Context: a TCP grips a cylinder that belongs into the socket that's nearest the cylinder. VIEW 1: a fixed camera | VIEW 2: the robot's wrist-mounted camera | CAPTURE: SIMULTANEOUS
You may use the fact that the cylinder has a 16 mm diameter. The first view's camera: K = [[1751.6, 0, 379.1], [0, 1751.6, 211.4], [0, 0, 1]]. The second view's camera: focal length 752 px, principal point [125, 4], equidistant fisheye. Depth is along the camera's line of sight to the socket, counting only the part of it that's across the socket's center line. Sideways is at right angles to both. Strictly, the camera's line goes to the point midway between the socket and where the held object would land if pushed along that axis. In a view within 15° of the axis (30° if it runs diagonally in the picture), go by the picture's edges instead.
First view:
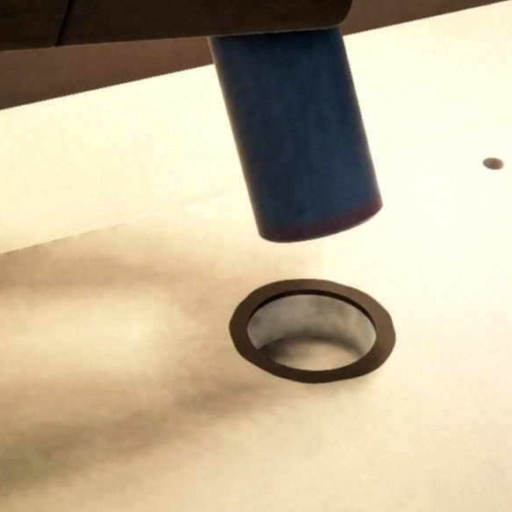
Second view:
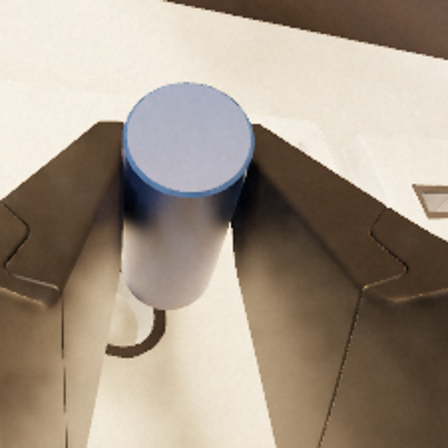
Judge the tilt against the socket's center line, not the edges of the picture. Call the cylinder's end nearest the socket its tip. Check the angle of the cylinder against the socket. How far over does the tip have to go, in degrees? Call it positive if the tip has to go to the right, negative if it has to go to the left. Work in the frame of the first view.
-18°
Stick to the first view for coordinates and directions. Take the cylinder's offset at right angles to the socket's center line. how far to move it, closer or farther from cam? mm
farther, 2 mm
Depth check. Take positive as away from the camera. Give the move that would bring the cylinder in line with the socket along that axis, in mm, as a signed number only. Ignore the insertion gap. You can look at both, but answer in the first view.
+2
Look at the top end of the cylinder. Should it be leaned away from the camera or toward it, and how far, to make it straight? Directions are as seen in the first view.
Toward the camera, 20 degrees
